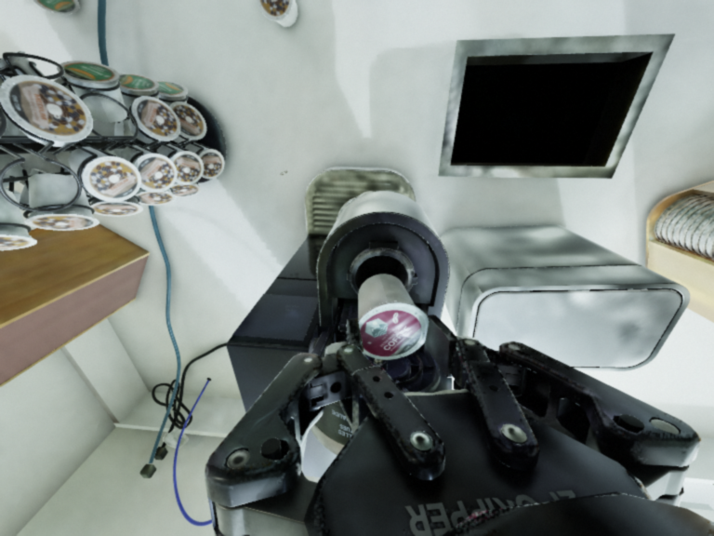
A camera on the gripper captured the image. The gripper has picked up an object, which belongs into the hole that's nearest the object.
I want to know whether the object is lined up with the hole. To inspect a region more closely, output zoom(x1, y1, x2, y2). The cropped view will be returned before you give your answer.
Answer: zoom(320, 240, 470, 390)
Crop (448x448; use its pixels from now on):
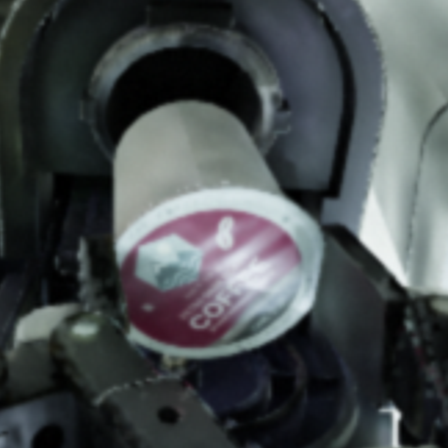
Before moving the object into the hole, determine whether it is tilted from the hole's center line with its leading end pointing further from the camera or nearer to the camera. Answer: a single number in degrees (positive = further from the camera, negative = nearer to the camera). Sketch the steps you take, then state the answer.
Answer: Leading end at [182, 159]
30 mm back along its center line: [203, 234]
If it were straight, that would be at [182, 229]
The difference has a component of 5.4 px further from the camera
At about 3.44 px/mm, that's 5.4 / 3.44 = 1.6 mm
Its rear end leans asin(1.6 / 30) = 3° that way, so its leading end points nearer to the camera
Answer: -3
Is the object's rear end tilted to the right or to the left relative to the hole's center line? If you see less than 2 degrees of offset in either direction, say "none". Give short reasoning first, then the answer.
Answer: Leading end at [182, 159]
30 mm back along its center line: [203, 234]
If it were straight, that would be at [182, 229]
The difference has a component of 20.8 px to the right
At about 4.3 px/mm, that's 20.8 / 4.3 = 4.8 mm
Its rear end leans asin(4.8 / 30) = 9° that way, so its leading end points to the left
Answer: Right
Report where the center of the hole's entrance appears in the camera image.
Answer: [183, 117]
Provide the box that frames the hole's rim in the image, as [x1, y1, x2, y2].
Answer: [107, 46, 261, 181]
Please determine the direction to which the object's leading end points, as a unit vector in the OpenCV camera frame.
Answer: [-0.08, -0.50, 0.86]
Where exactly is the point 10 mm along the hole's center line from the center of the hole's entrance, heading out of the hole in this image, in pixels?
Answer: [183, 134]
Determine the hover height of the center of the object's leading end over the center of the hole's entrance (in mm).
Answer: 22.7
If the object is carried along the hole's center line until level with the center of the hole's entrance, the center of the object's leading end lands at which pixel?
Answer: [183, 117]
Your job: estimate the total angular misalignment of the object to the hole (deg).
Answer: 10
